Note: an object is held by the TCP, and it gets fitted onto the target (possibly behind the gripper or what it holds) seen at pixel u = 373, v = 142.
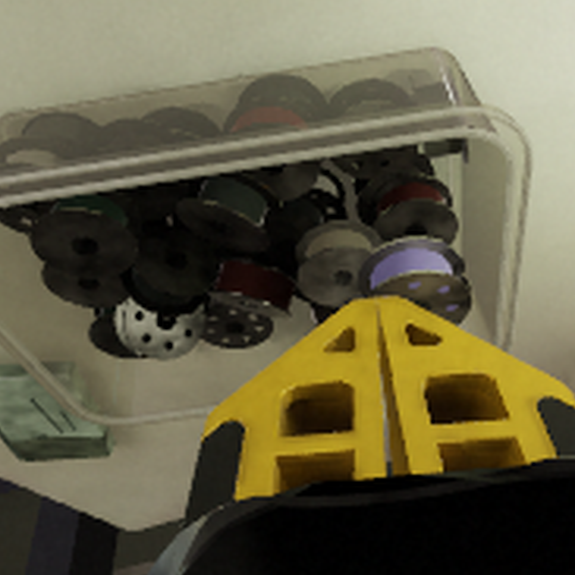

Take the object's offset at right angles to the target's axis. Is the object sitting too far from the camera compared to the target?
Yes
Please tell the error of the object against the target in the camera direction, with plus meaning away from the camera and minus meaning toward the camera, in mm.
+6 mm
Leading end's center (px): (410, 274)
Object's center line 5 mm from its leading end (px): (413, 294)
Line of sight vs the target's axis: 38 degrees
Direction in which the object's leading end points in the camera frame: [-0.10, -0.77, 0.63]
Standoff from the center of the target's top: 34 mm
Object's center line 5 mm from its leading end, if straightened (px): (413, 294)
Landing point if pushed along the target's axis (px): (389, 162)
